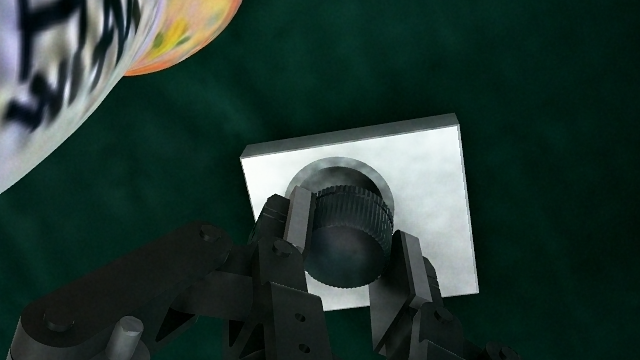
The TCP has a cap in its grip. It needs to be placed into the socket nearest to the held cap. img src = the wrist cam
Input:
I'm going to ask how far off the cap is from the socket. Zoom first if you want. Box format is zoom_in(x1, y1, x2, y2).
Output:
zoom_in(240, 120, 440, 320)
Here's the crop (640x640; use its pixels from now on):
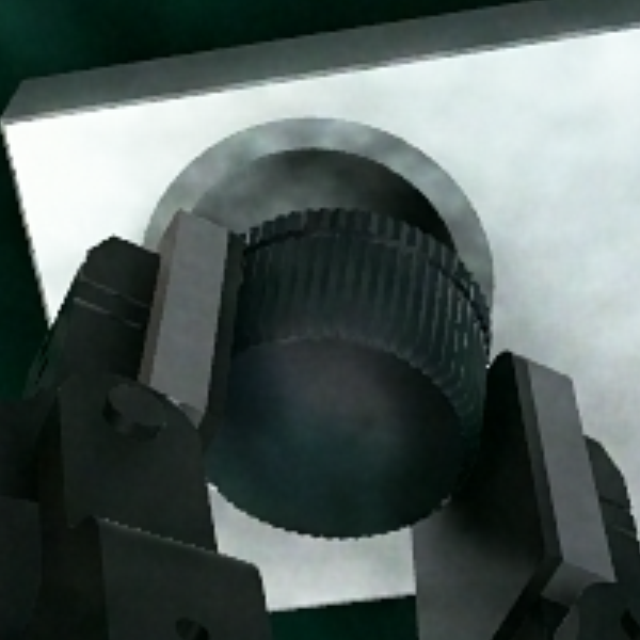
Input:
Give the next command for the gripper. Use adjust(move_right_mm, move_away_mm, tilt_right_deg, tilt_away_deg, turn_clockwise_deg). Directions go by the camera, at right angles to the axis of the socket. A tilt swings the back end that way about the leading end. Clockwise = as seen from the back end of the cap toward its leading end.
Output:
adjust(-3.3, 0.3, 2, -16, 0)
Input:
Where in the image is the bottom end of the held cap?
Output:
(343, 324)
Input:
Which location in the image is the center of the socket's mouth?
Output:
(315, 285)
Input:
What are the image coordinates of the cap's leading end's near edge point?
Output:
(356, 208)
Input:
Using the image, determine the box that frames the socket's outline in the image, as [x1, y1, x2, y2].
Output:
[170, 148, 461, 415]
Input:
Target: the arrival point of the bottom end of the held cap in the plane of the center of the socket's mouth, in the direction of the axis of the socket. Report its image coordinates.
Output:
(347, 286)
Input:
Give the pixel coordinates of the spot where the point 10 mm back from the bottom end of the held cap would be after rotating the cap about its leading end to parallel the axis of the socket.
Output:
(338, 367)
